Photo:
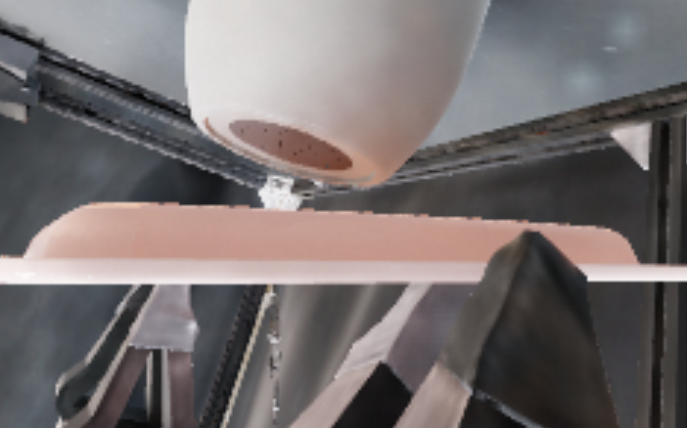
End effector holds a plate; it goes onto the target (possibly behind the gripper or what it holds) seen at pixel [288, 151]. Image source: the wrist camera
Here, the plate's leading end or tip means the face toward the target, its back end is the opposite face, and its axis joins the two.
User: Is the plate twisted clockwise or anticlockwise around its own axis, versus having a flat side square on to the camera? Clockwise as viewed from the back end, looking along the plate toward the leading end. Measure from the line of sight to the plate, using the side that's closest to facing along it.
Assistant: clockwise
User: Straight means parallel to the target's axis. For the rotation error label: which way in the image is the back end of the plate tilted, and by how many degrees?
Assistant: Right, 16°
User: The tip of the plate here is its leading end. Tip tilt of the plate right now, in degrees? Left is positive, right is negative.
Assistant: +16°
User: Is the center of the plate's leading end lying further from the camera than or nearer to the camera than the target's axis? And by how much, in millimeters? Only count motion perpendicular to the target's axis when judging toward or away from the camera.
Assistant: Unclear from this view: somewhere between 17.0 mm nearer and 2.0 mm further. A closer look or another angle would help.
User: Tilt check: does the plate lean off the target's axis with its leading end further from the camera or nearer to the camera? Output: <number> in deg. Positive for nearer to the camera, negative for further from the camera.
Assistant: 4
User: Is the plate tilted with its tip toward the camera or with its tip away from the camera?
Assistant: It's tilted 4° with its tip toward the camera.
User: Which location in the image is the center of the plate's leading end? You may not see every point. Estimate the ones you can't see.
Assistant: (264, 232)
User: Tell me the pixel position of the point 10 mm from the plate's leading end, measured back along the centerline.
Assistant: (262, 265)
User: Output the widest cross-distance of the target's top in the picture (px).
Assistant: 205
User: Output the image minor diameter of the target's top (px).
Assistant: 51
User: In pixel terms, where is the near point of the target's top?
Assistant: (297, 123)
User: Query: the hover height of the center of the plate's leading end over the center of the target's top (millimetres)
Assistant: 30.8
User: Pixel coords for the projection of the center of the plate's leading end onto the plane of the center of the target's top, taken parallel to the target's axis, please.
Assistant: (294, 143)
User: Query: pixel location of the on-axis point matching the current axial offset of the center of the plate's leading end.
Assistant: (260, 235)
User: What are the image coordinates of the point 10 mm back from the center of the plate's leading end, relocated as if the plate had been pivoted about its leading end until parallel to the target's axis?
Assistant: (254, 263)
